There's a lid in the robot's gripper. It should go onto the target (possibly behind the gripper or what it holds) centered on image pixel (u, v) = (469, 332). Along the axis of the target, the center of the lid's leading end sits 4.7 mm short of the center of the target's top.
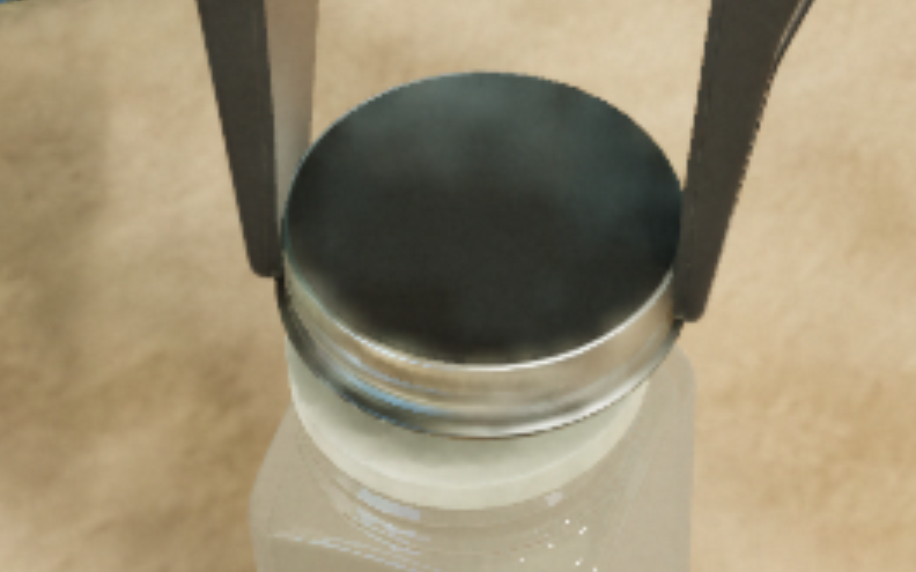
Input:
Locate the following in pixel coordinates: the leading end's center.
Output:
(485, 277)

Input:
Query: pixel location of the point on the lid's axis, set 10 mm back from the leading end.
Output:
(486, 215)

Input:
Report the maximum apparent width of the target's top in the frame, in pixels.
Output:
367

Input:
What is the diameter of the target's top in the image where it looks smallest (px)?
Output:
295

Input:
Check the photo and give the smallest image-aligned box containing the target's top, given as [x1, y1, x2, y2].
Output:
[285, 189, 652, 487]

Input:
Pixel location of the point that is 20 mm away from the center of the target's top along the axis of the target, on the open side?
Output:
(463, 218)

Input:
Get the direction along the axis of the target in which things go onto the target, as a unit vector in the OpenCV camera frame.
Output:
[-0.06, 0.65, 0.76]

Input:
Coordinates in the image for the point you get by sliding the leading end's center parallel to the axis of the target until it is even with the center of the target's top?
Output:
(486, 303)

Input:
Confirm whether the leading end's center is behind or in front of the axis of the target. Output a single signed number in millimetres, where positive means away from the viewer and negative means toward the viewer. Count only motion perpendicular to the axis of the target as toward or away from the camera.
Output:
3.6

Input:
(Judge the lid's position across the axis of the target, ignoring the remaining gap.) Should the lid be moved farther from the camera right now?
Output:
No

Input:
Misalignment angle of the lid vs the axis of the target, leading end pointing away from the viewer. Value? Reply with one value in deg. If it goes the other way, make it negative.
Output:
-4

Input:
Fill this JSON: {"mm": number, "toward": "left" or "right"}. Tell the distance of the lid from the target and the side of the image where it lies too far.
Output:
{"mm": 2.0, "toward": "right"}

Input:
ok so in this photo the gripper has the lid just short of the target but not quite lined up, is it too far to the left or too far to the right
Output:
too far to the right
